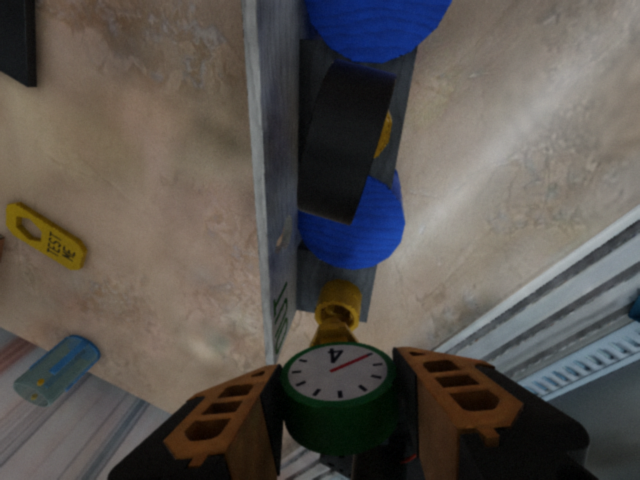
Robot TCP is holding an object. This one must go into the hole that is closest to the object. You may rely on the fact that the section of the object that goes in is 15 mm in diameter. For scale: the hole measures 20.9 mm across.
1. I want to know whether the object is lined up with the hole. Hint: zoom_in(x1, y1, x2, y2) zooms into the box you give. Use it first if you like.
zoom_in(260, 260, 430, 430)
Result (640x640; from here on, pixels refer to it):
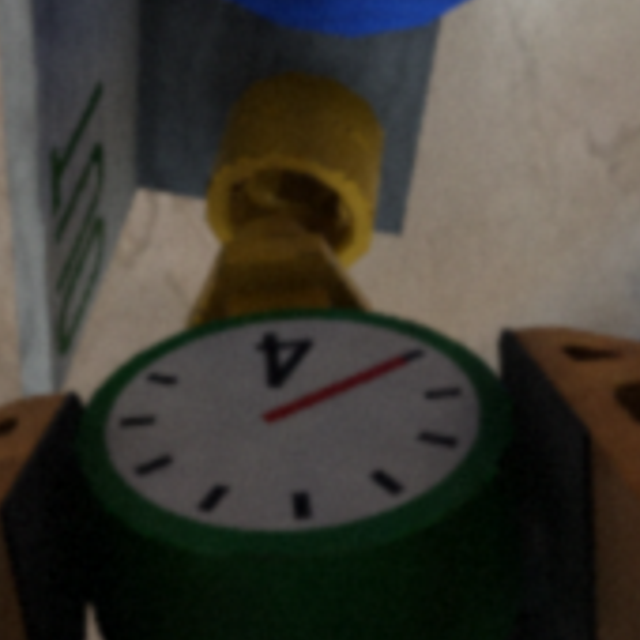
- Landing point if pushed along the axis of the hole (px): (279, 220)
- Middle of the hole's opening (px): (287, 219)
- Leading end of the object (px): (271, 254)

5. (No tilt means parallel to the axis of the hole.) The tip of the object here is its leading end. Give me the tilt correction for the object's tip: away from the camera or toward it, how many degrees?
Toward the camera, 25°
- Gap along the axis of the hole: 7.9 mm

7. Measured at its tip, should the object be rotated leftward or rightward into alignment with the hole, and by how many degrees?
Rightward, 8°

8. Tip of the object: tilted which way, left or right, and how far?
8° to the left
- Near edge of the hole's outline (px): (297, 172)
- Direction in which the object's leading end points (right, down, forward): [0.00, -0.11, 0.99]

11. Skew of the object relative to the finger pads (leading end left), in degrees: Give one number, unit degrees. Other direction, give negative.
1
